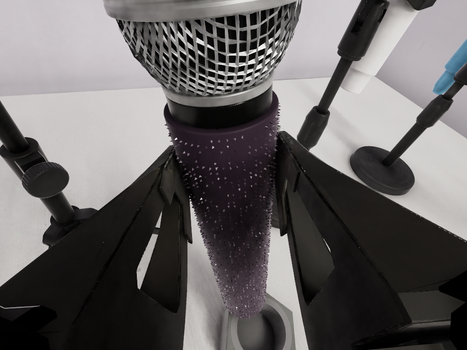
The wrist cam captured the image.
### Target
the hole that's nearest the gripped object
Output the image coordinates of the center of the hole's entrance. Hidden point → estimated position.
(261, 329)

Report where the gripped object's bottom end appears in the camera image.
(244, 296)

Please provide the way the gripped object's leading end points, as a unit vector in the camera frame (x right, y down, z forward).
[0.08, 0.72, 0.69]

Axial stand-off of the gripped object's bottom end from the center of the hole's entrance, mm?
Hard to tell from this far: roughly 0 to 12 mm. A closer look would help.

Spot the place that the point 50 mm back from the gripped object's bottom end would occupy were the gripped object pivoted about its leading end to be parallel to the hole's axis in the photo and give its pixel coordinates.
(258, 276)

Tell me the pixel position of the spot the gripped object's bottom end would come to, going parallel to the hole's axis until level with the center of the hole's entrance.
(242, 299)

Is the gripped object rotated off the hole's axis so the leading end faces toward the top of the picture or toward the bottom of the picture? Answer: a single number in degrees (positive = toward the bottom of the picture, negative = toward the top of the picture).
5

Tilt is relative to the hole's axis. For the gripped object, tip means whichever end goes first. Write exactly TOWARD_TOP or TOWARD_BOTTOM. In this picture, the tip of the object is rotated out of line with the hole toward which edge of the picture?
TOWARD_BOTTOM

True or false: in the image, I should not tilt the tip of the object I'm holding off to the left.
False

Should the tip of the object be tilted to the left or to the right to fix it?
The tip should be tilted to the left.

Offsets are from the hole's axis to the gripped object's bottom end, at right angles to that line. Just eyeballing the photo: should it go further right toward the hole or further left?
It should go further right.

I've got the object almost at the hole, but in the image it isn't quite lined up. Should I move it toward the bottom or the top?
bottom
